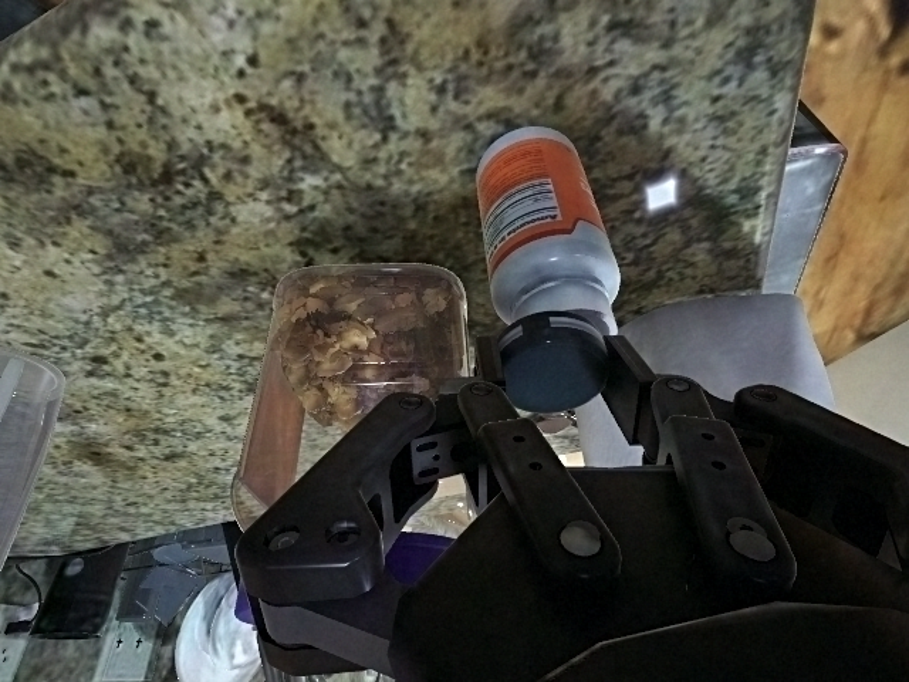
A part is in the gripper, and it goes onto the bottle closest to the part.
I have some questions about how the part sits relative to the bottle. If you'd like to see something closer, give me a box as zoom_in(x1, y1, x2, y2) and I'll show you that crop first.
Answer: zoom_in(410, 150, 680, 420)
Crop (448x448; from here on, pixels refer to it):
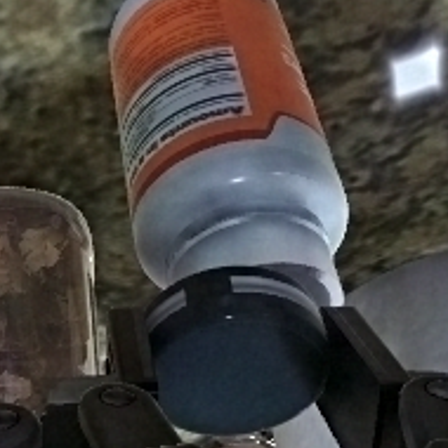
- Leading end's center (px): (226,332)
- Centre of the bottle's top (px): (259,315)
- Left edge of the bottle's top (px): (178,332)
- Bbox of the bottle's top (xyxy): [177, 262, 343, 360]
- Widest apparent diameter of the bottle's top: 169 px
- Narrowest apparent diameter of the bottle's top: 93 px
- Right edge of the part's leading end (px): (319,313)
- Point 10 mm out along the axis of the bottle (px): (268,353)
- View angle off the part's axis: 47°
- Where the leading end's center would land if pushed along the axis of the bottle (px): (222,310)

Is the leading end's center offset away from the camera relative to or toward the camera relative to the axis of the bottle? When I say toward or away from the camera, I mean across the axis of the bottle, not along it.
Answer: Toward

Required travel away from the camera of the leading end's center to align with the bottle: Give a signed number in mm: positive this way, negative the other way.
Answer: 4.8

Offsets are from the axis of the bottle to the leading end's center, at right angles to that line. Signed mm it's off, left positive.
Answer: 7.6 mm

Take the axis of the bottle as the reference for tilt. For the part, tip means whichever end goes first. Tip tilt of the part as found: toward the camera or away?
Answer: As found, the tip is tilted 10° away from the camera.

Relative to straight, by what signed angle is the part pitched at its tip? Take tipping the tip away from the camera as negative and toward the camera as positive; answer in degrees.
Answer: -10°

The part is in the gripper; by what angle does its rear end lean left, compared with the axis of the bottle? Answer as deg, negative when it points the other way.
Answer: 0
